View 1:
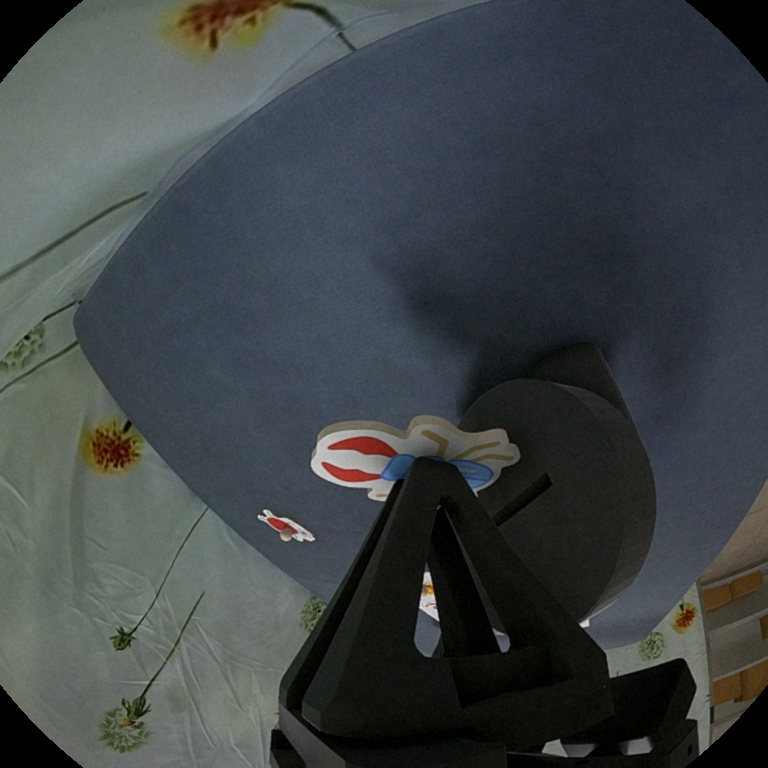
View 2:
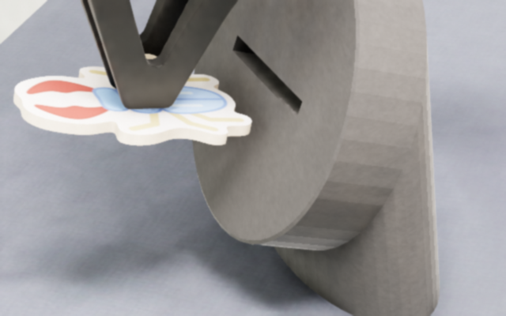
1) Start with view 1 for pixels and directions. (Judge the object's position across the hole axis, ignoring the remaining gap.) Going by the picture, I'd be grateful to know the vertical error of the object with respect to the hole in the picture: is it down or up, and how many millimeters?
Up, 13.8 mm

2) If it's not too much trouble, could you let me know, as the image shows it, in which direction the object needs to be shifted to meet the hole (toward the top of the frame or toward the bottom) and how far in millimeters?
Toward the bottom of the frame, 13.8 mm

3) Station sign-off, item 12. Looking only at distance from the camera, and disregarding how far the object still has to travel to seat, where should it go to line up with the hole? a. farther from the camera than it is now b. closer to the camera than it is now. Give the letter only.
b

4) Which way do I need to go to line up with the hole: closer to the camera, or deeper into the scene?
Closer to the camera.

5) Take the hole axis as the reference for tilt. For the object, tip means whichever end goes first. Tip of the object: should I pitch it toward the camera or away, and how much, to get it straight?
Away, 3.5°

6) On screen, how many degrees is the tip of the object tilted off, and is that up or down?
7.9°, down

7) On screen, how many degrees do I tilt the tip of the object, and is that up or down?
7.9°, up
